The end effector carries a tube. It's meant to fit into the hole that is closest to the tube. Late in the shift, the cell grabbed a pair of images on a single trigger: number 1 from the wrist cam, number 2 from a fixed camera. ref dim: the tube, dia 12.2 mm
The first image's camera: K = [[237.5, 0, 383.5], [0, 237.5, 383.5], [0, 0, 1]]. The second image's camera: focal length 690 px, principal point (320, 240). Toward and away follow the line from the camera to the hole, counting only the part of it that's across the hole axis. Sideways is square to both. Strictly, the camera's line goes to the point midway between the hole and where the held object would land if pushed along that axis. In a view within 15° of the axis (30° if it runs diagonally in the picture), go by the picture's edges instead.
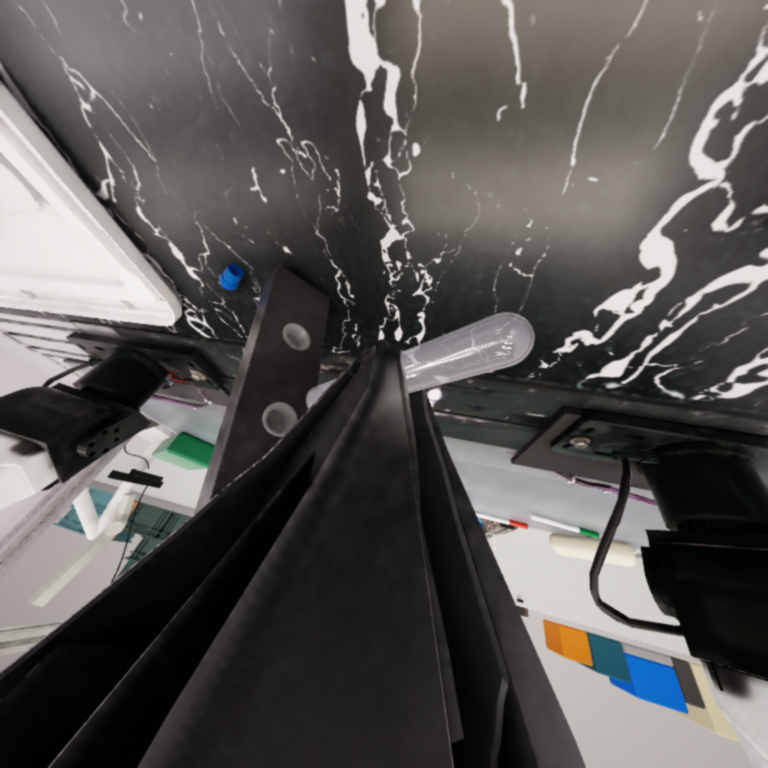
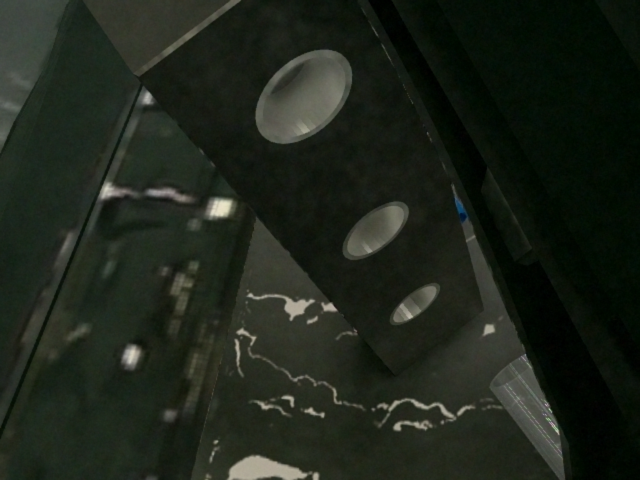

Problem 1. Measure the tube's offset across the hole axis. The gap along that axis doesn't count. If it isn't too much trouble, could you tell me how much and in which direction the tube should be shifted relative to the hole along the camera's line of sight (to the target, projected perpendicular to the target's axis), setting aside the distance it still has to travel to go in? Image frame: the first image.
4.1 mm away from the camera
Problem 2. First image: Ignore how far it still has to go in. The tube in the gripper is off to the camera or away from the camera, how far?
To the camera, 4.1 mm.
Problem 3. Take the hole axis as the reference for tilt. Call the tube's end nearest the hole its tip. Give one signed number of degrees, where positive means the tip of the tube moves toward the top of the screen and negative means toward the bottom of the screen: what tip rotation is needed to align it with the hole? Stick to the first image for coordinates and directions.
-3
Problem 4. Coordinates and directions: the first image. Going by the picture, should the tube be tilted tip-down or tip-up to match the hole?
tip-down
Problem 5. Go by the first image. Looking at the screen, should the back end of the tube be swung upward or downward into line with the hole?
upward
